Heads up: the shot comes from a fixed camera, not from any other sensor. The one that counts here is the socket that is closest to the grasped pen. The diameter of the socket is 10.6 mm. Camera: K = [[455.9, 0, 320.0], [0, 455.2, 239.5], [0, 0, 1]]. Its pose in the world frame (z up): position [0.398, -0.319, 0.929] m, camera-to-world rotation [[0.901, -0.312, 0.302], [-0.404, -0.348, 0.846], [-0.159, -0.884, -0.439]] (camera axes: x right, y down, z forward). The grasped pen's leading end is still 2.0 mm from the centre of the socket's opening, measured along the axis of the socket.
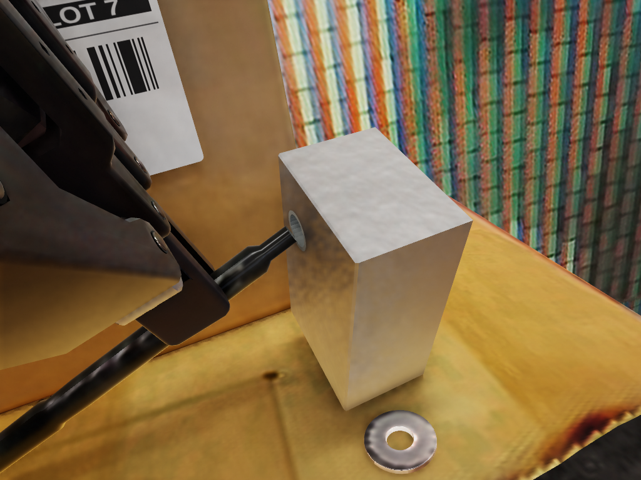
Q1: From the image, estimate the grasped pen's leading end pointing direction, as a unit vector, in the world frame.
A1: [0.90, -0.14, 0.42]
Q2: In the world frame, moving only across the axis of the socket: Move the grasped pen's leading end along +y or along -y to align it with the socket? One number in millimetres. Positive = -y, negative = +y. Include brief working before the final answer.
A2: Move toward the bottom of the picture ≈ -0.2 mm, along [0.00, -0.43, -0.90]
Move to the far side ≈ -0.2 mm, along [0.00, 0.90, -0.43]
y: -0.2 × -0.43 + -0.2 × 0.9 = -0.1 mm
Answer: 0.1
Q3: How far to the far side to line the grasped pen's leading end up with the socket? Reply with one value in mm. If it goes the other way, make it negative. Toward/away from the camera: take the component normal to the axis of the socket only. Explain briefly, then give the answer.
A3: Leading end at (291, 233), socket at (296, 230)
Gap along the axis ≈ 2.0 mm
Pushed straight in, it lands at (297, 231)
Its miss has a component of 0.2 px to the far side
Scale that way ≈ 0.85 px/mm
Offset = 0.2 / 0.85 = 0.2 mm
Answer: -0.2
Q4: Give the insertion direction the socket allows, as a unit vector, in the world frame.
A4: [1.00, 0.00, 0.00]
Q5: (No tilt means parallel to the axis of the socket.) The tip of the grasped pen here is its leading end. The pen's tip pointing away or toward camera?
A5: toward
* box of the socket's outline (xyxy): [290, 214, 304, 247]
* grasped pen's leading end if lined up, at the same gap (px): (291, 232)
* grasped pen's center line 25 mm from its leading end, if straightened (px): (212, 259)
